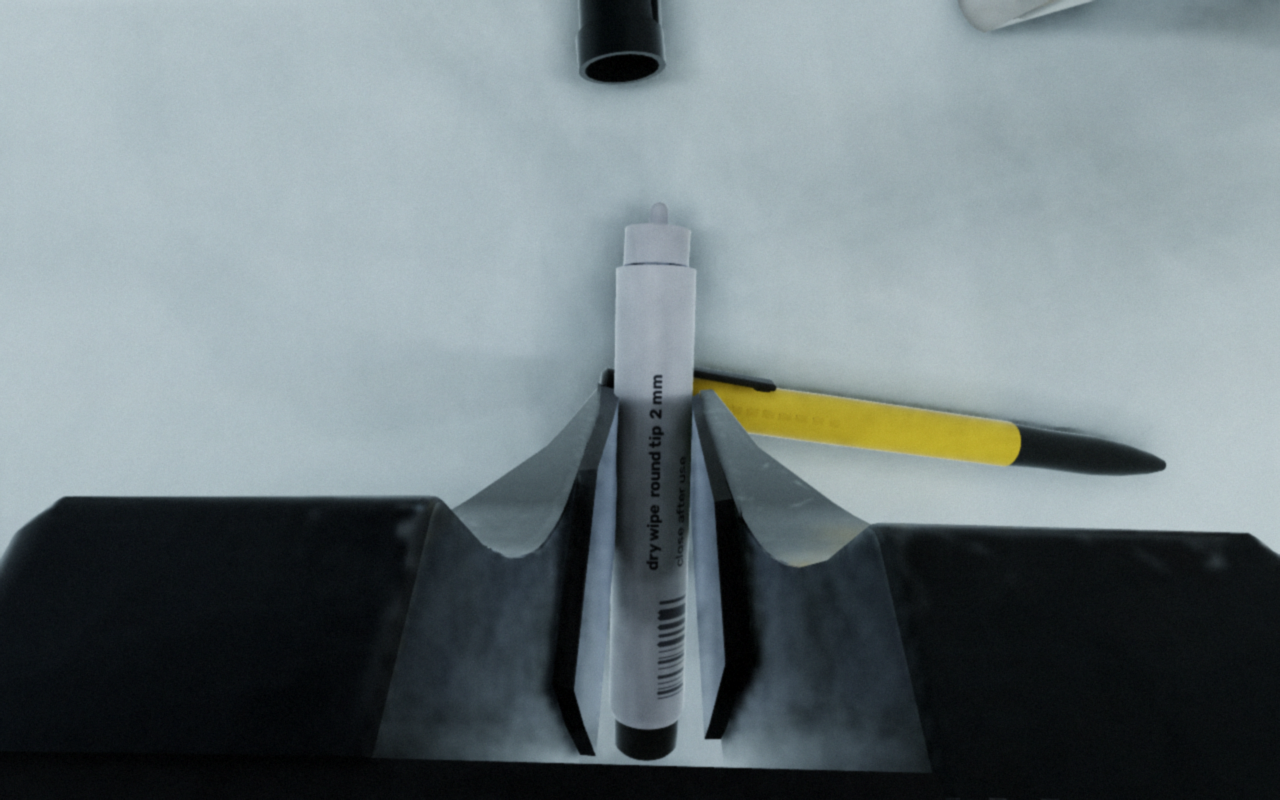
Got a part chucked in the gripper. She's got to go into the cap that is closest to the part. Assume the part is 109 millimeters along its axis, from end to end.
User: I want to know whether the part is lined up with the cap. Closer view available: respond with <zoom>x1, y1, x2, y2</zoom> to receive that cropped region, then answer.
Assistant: <zoom>460, 0, 910, 450</zoom>
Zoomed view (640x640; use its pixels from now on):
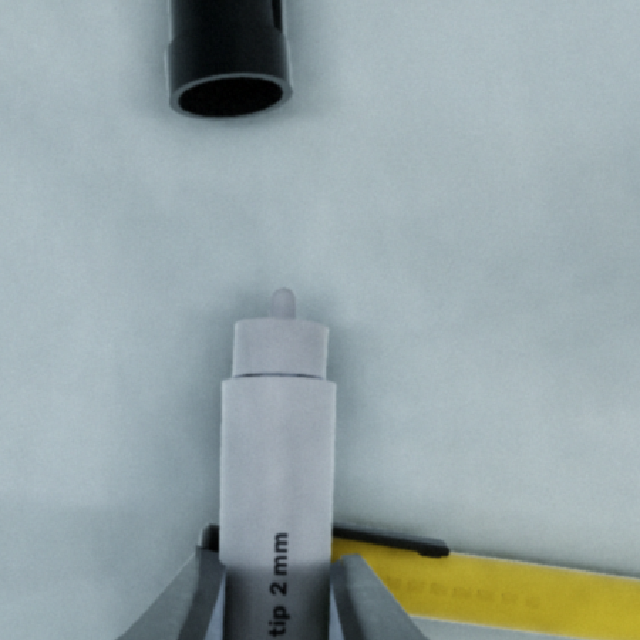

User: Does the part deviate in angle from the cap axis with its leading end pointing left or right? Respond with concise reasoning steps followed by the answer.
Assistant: Leading end at (283, 287)
30 mm back along its center line: (278, 506)
If it were straight, that would be at (302, 506)
The difference has a component of 23.6 px left
At about 7.21 px/mm, that's 23.6 / 7.21 = 3.3 mm
Its back end leans asin(3.3 / 30) = 6° that way, so its leading end points right
Answer: Right
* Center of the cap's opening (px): (230, 98)
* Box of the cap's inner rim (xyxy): [178, 77, 283, 117]
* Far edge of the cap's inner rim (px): (233, 116)
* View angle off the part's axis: 78°
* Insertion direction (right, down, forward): [-0.09, -0.99, -0.09]
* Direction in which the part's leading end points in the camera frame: [0.02, -1.00, -0.06]
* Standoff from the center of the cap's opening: 24.9 mm
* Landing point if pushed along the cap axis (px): (267, 98)
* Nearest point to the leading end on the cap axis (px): (247, 288)
